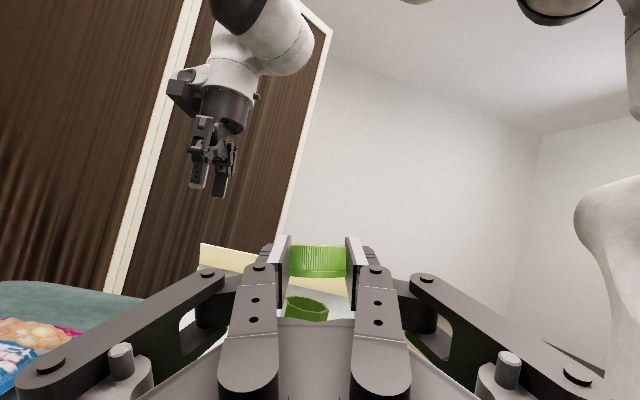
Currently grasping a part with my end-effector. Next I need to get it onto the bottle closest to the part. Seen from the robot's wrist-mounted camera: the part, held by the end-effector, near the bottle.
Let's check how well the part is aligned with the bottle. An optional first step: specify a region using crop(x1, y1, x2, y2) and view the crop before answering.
crop(240, 230, 370, 360)
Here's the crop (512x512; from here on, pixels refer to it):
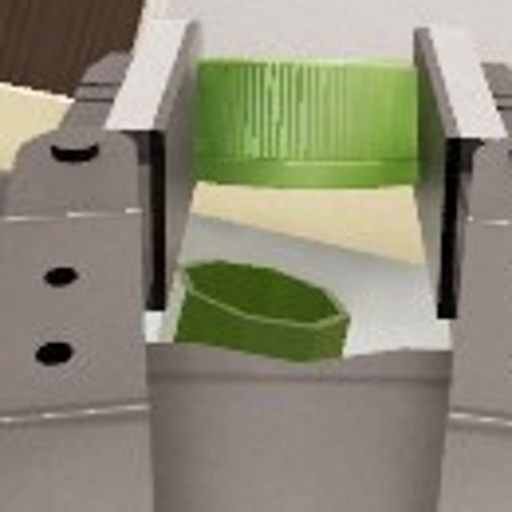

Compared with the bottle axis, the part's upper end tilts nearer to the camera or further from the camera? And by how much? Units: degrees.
7 deg further

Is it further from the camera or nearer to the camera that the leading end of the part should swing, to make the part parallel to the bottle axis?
further

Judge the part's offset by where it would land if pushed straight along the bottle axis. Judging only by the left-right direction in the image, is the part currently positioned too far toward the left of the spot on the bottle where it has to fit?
No

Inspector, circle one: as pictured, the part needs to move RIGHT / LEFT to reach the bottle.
Left

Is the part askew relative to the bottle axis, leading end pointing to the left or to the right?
right

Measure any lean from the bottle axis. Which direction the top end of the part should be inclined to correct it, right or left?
It should be inclined to the right.

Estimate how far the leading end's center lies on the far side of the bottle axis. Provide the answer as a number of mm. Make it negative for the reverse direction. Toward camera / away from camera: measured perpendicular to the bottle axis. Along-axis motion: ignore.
-4

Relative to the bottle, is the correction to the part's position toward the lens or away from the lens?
Away from the lens
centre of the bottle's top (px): [262, 290]
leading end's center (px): [304, 179]
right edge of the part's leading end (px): [418, 181]
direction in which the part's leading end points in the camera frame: [-0.02, 0.98, -0.18]
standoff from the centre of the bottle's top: 17 mm
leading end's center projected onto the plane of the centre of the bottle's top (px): [274, 304]
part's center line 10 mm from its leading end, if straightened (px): [322, 105]
